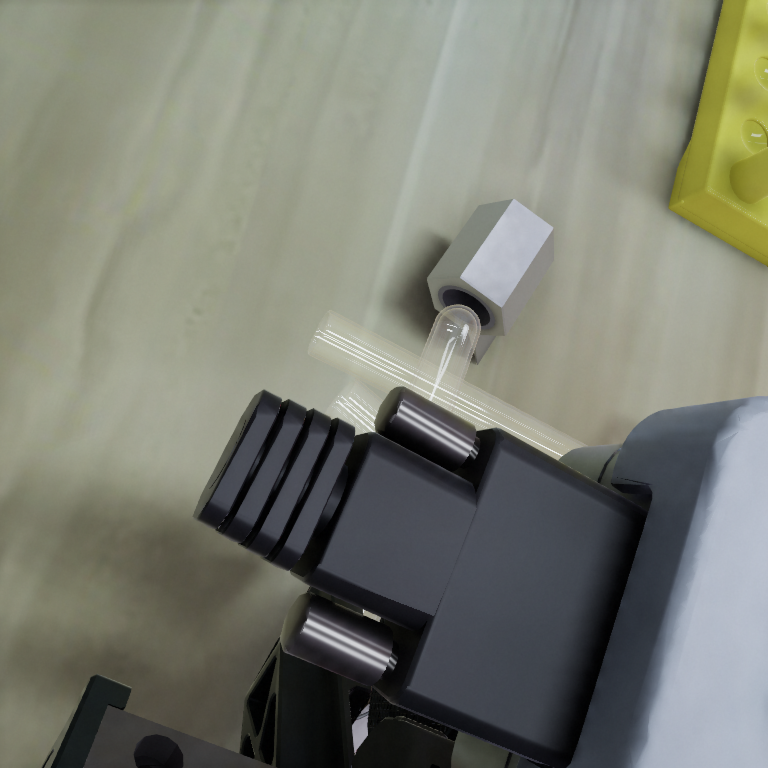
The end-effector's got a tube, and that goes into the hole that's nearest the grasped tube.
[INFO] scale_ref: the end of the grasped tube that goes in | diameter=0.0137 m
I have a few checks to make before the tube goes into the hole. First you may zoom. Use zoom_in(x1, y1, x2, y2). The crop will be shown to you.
zoom_in(370, 230, 520, 380)
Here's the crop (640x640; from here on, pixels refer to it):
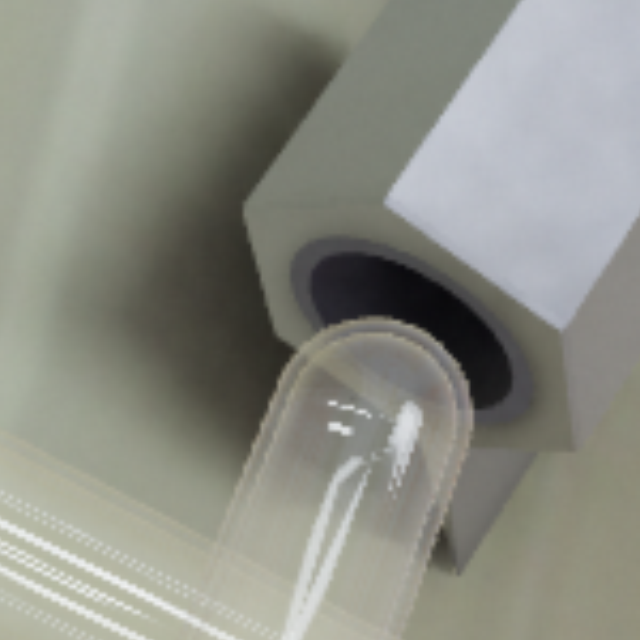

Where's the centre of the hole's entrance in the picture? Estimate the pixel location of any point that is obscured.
[409, 332]

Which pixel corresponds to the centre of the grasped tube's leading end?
[402, 336]

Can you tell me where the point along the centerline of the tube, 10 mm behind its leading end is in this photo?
[357, 457]

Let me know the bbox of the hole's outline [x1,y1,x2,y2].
[309, 252, 512, 409]

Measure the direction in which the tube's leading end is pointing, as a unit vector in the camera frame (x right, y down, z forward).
[0.35, -0.86, 0.38]

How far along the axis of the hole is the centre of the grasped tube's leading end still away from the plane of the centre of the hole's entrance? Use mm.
1 mm

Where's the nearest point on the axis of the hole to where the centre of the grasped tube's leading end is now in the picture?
[401, 344]

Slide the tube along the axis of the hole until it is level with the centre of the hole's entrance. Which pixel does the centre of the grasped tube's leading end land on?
[410, 325]

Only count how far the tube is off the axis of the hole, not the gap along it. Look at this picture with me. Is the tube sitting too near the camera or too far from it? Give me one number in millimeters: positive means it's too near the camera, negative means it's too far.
+1 mm

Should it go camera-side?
No.

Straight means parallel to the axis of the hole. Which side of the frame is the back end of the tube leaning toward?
Right

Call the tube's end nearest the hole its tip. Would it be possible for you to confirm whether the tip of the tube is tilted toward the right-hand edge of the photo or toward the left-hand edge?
It is tilted toward the left-hand edge.

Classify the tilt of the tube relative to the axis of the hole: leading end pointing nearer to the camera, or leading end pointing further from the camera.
Further

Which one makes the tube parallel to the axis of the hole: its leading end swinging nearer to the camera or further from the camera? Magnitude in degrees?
4° nearer
